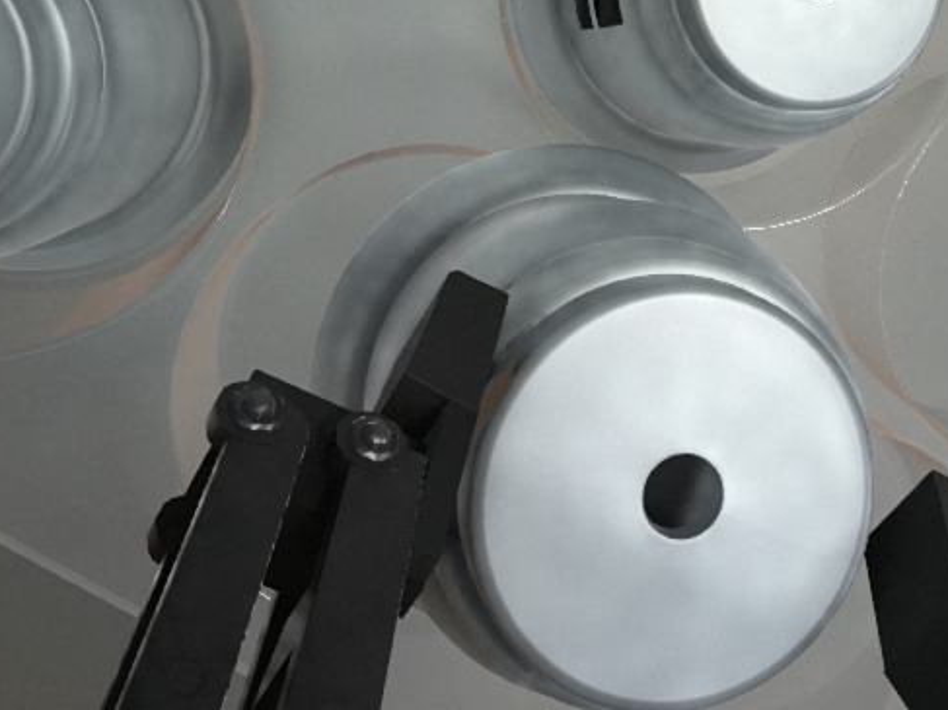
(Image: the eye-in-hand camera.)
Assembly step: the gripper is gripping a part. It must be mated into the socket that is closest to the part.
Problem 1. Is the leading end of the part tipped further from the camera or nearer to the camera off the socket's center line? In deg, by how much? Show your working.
If it were straight, the part would be seen about 21° from end-on
It's seen about 13° from end-on
Its tail end leans 21 - 13 = 8° nearer to the camera, so its leading end points further from the camera
Final answer: further, 8°
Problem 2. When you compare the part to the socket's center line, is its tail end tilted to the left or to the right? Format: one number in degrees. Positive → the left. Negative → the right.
-3
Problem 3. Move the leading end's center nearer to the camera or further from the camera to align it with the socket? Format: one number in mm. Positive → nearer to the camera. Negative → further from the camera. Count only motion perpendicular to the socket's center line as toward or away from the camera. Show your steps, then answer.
Leading end at (562, 386), socket at (437, 399)
Gap along the axis ≈ 19.8 mm
Pushed straight in, it lands at (548, 355)
Its miss has a component of 7.6 px nearer to the camera
Scale that way ≈ 4.67 px/mm
Offset = 7.6 / 4.67 = 1.6 mm
Final answer: -1.6
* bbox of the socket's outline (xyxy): [168, 151, 678, 634]
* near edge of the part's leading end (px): (493, 153)
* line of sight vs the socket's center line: 19°
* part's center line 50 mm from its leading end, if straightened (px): (616, 497)
